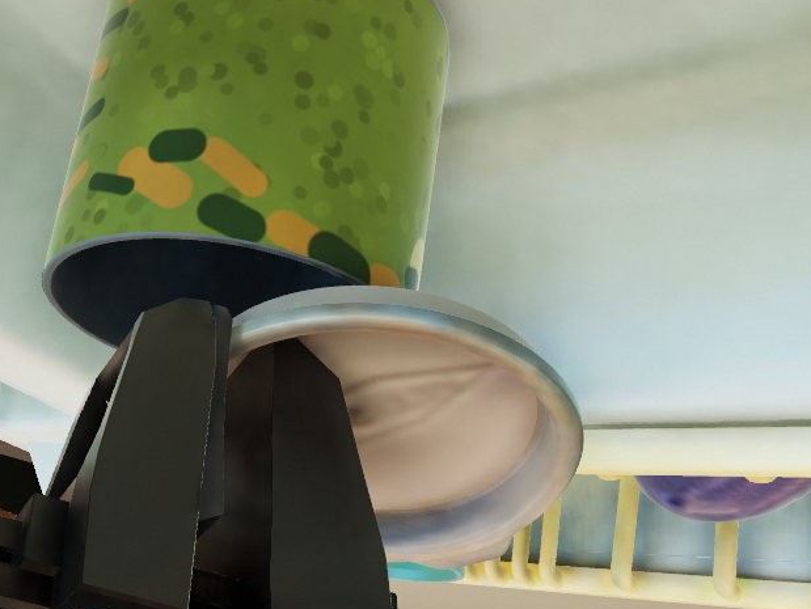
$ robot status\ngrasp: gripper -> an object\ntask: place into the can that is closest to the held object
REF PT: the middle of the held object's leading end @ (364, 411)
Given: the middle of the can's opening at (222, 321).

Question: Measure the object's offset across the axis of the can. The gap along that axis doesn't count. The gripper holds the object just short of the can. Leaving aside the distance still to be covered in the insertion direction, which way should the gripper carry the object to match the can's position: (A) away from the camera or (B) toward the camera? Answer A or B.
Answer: A
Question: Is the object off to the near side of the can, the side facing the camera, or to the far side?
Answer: near
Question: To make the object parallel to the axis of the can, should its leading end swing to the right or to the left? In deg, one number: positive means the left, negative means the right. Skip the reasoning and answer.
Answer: -3
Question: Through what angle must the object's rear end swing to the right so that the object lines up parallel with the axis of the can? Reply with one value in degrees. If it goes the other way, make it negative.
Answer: -3
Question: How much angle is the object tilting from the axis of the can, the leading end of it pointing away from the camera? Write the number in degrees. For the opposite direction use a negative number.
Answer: 20
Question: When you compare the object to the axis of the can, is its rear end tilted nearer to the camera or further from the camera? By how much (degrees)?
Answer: 20 degrees nearer
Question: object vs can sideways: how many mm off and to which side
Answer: 26 mm, right
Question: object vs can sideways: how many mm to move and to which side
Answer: 26 mm, left
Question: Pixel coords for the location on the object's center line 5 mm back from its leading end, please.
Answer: (363, 436)
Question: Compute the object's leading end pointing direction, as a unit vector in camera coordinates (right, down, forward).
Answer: [0.15, -0.79, 0.60]
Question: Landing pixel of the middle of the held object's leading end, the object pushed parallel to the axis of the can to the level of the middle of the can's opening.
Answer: (374, 340)
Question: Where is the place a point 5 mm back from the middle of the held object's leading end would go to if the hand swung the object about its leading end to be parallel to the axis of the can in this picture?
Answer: (359, 441)
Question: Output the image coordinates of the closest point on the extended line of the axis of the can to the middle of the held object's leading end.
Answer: (209, 390)
